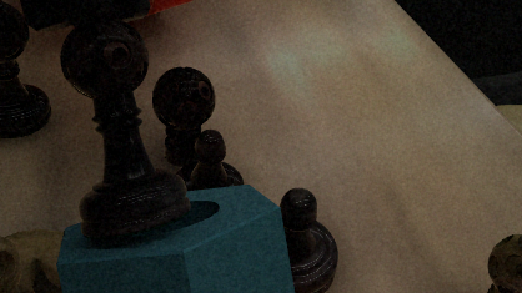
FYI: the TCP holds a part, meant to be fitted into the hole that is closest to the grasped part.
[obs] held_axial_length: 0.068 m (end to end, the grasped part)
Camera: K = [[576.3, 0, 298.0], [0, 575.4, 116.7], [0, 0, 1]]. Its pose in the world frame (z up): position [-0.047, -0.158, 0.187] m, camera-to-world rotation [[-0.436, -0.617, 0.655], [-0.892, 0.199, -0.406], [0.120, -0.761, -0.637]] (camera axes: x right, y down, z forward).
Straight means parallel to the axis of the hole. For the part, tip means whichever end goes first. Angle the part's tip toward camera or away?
away
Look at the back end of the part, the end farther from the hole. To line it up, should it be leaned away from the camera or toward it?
Toward it
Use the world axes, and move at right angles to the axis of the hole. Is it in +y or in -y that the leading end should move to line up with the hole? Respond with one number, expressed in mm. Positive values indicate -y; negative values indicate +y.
8.8
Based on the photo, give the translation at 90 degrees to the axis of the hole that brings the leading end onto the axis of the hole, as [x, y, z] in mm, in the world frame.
[5.5, -8.8, -4.0]
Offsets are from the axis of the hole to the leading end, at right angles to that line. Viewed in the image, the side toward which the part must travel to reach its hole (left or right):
Right
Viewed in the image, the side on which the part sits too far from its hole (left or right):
Left
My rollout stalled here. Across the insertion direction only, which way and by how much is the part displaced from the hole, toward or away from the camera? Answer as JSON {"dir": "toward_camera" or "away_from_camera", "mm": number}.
{"dir": "toward_camera", "mm": 8.0}
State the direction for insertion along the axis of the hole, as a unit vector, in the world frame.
[-0.59, 0.00, -0.81]
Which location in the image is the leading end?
(138, 221)
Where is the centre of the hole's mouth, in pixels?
(167, 217)
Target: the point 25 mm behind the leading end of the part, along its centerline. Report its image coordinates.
(119, 128)
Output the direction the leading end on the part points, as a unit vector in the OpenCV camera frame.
[0.17, 0.98, 0.10]
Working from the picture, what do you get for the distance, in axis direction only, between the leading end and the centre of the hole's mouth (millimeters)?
2.7
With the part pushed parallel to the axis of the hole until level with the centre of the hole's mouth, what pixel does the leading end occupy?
(140, 231)
